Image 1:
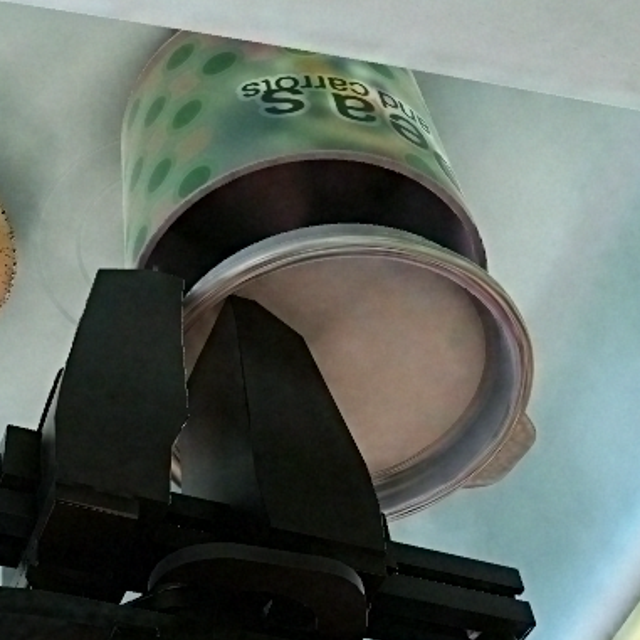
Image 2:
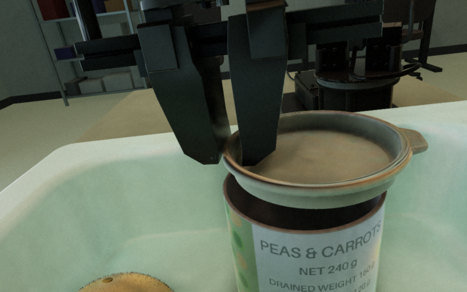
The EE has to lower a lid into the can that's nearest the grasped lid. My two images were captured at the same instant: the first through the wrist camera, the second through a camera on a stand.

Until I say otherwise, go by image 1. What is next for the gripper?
Shift the lid 1 mm left and 5 mm to the near side. Then guide it straight in.
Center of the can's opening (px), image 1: (308, 306)
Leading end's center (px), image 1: (329, 365)
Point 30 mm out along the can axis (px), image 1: (334, 429)
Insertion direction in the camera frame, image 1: [-0.07, -0.64, 0.77]
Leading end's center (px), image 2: (310, 162)
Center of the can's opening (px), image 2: (300, 179)
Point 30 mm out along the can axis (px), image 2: (298, 108)
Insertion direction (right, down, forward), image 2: [0.12, 0.90, 0.42]
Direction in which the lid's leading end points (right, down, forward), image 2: [0.13, 0.90, 0.41]
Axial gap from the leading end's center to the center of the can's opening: 10 mm
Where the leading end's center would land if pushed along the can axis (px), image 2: (311, 184)
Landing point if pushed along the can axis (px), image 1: (320, 327)
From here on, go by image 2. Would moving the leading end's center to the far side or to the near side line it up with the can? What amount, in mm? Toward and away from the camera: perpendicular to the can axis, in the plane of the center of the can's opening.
Far side, 4 mm
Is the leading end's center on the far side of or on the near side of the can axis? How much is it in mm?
Near side, 4 mm
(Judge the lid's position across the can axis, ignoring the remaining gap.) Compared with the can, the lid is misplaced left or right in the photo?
Right
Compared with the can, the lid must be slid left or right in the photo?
Left
